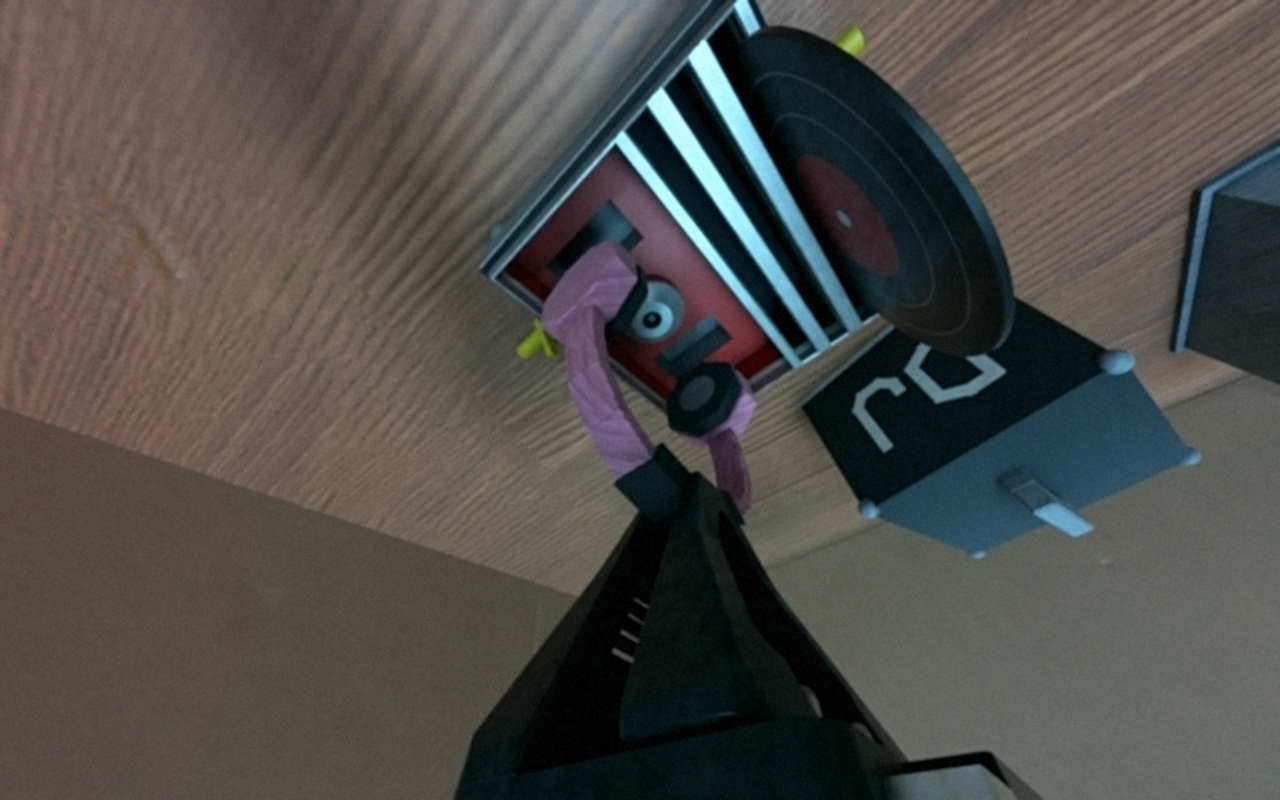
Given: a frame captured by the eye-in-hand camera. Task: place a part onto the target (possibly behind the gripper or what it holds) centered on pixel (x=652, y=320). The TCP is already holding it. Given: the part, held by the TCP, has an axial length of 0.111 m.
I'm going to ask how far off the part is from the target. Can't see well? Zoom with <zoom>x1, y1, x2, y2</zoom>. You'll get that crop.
<zoom>550, 180, 810, 440</zoom>
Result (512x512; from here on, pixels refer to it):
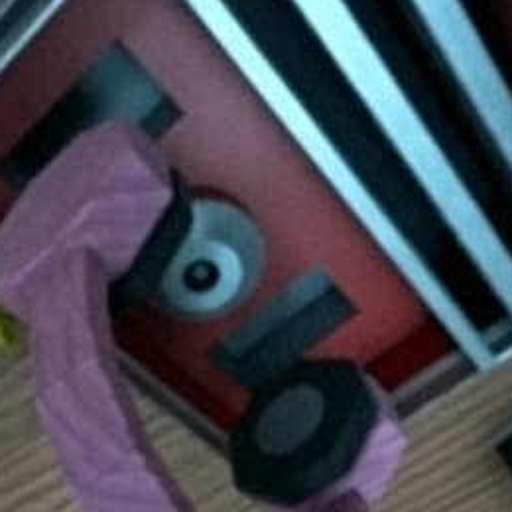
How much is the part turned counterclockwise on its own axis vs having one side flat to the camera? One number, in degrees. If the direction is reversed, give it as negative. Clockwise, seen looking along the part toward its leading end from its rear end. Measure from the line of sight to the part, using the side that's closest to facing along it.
31
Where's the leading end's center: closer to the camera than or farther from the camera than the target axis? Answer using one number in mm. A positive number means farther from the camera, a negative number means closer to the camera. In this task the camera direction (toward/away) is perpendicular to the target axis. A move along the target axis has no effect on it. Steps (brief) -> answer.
Leading end at [204, 302], target at [201, 276]
Gap along the axis ≈ 8.5 mm
Pushed straight on, it lands at [200, 285]
Its miss has a component of 8.6 px farther from the camera
Scale that way ≈ 3.13 px/mm
Offset = 8.6 / 3.13 = 2.7 mm
Final answer: 2.7
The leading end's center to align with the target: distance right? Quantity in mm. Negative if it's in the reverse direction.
0.9
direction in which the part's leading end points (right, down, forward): [-0.07, -0.67, 0.74]
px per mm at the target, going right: 3.7
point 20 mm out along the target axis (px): [211, 317]
